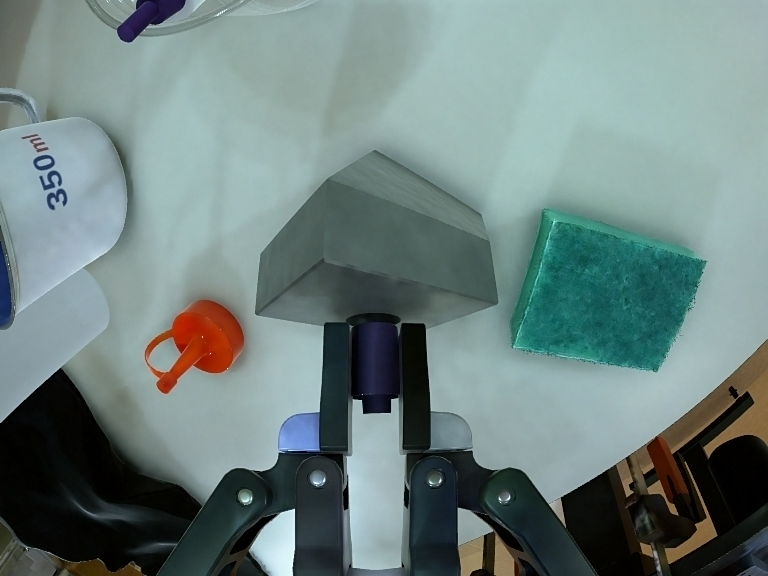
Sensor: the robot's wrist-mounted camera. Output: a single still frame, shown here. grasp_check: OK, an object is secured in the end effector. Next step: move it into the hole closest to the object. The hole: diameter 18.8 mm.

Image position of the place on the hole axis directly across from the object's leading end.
(373, 330)
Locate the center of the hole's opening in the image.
(373, 321)
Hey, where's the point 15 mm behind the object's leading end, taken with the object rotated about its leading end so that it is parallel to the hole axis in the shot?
(375, 373)
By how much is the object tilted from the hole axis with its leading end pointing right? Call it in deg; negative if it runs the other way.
0
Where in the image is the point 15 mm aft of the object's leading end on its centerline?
(375, 373)
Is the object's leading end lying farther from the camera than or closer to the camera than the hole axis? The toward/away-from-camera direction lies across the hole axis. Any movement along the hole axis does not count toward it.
Closer
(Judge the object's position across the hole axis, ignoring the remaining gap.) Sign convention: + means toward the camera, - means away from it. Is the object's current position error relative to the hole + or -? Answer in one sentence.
The error is +.
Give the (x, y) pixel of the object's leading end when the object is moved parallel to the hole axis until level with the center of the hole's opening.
(374, 319)
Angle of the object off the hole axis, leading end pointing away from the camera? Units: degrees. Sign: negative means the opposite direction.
+1
